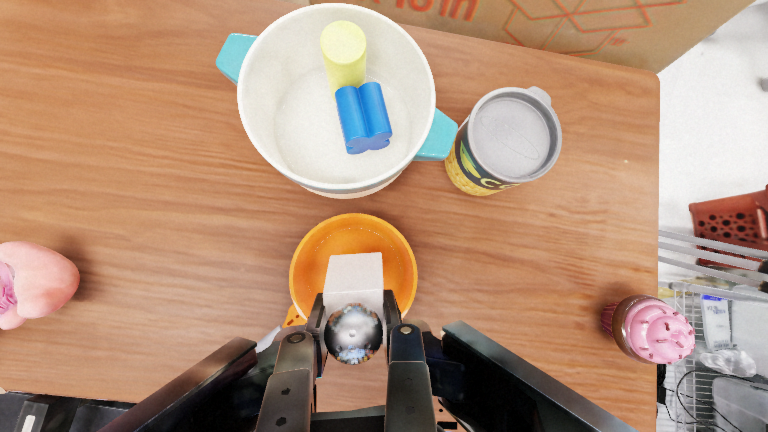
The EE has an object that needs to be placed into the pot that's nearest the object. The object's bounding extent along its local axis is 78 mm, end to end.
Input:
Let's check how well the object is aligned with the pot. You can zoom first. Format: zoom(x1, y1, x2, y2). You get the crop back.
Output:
zoom(250, 140, 510, 400)
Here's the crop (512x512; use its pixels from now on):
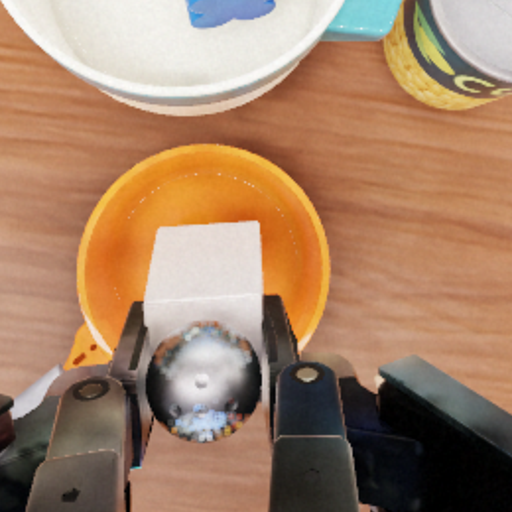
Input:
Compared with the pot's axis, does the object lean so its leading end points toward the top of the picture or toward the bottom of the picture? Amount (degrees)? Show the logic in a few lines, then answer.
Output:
Leading end at [211, 271]
50 mm back along its center line: [207, 342]
If it were straight, that would be at [208, 294]
The difference has a component of 49.4 px toward the bottom of the picture
At about 4.02 px/mm, that's 49.4 / 4.02 = 12.3 mm
Its tail end leans asin(12.3 / 50) = 14° that way, so its leading end points toward the top of the picture
So: up, 14°
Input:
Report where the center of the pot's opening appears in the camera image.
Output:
[205, 269]
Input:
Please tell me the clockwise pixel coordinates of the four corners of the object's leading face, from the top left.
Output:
[157, 226], [259, 219], [264, 315], [165, 323]
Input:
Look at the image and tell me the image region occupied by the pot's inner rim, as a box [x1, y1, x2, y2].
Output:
[85, 152, 321, 391]
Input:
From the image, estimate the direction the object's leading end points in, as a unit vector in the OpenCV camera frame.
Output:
[-0.07, -0.14, 0.99]
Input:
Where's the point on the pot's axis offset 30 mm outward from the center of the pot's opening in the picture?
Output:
[203, 280]
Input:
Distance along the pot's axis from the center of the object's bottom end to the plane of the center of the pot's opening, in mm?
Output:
Unclear from nearly end-on: about 2 to 23 mm. A side view would settle it.
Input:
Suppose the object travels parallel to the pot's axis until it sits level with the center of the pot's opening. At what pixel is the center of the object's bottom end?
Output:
[212, 270]
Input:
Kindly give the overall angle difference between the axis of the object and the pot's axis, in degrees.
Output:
14°
